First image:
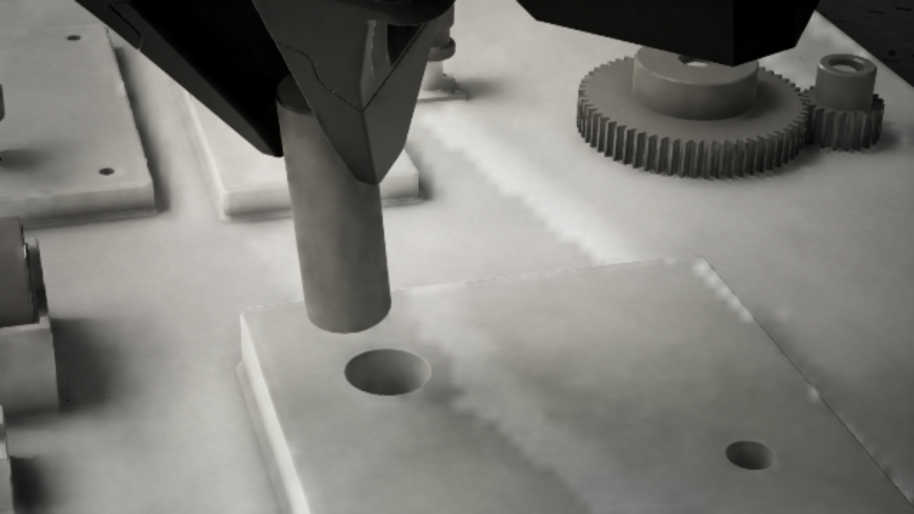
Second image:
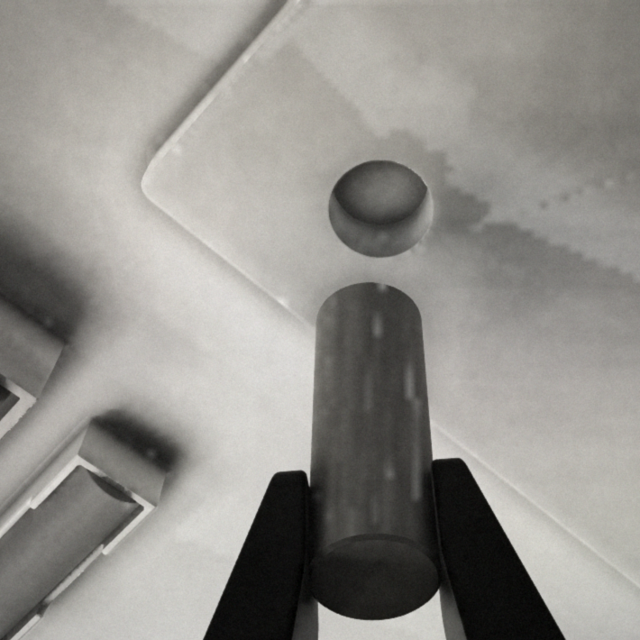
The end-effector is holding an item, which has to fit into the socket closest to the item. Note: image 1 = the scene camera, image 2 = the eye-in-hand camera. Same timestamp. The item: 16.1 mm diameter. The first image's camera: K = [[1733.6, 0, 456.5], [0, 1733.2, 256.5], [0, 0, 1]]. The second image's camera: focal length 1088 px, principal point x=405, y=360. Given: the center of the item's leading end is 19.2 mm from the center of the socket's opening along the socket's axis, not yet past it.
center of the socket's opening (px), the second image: x=380, y=210
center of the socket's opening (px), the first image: x=387, y=371
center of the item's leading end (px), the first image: x=348, y=307
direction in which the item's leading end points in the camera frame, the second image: [-0.04, -0.65, 0.76]
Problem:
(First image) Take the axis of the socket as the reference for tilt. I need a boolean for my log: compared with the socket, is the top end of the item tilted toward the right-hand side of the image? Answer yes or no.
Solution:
no
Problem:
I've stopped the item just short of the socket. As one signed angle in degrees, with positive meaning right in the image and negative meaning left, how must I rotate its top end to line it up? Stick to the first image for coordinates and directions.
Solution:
5°
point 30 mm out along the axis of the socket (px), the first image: x=389, y=237
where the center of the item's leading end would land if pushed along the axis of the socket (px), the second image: x=368, y=269
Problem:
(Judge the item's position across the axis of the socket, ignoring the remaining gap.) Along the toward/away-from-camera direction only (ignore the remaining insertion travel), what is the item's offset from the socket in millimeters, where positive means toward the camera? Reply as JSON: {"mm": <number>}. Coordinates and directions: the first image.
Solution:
{"mm": 8}
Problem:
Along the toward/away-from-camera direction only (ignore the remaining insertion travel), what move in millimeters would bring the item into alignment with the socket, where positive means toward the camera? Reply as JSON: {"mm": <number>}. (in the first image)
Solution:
{"mm": -8}
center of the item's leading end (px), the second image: x=368, y=323
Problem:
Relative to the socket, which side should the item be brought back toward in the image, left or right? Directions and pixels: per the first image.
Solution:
Right
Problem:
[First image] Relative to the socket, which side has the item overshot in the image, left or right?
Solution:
Left
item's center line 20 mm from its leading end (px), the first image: x=338, y=223
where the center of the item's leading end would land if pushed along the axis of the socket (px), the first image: x=349, y=392
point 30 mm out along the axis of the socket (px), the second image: x=383, y=292
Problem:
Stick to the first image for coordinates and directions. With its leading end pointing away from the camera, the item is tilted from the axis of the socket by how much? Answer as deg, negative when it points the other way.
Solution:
9
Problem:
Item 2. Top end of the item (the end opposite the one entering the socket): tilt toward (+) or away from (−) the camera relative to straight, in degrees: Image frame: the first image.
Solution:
9°
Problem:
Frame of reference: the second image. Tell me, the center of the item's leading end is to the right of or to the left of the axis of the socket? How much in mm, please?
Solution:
2 mm left
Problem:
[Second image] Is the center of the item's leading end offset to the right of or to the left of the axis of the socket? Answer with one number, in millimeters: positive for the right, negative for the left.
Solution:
-2
